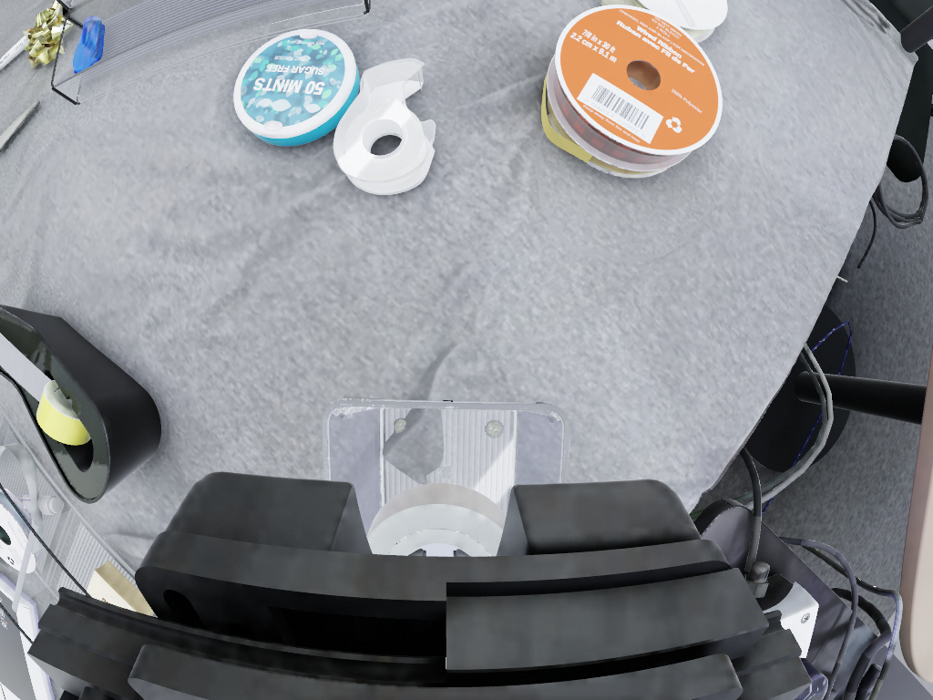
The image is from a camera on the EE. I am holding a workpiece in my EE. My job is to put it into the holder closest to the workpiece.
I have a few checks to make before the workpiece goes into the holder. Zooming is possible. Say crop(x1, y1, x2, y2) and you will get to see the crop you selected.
crop(170, 210, 660, 700)
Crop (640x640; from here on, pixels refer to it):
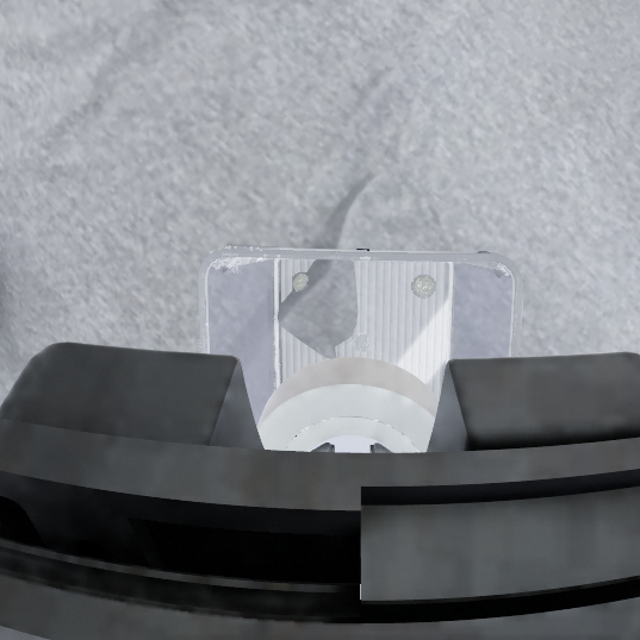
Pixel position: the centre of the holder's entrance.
(357, 408)
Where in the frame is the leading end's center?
(354, 443)
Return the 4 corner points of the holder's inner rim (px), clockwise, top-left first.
(204, 255), (516, 261), (496, 528), (220, 522)
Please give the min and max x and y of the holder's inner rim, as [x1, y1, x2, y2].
[204, 255, 516, 528]
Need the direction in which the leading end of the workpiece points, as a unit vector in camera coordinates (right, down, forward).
[-0.01, -0.10, 0.99]
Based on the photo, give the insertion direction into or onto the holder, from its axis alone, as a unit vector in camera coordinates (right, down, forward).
[-0.02, -0.03, 1.00]
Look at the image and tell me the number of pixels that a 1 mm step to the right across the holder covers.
3.2
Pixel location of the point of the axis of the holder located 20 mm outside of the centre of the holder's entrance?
(355, 434)
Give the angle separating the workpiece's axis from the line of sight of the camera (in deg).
30°
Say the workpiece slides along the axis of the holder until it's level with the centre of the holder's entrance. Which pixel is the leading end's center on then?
(357, 409)
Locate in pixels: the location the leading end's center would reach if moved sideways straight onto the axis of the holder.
(355, 441)
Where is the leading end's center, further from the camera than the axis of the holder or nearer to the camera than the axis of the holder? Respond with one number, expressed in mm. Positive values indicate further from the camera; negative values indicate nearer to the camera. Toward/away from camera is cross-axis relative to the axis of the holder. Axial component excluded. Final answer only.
0.5
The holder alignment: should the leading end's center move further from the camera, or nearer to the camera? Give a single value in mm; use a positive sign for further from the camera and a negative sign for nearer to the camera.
-0.5
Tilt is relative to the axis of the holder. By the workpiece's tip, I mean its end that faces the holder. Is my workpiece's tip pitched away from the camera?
No.
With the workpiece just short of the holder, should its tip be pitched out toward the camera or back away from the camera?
Back away from the camera
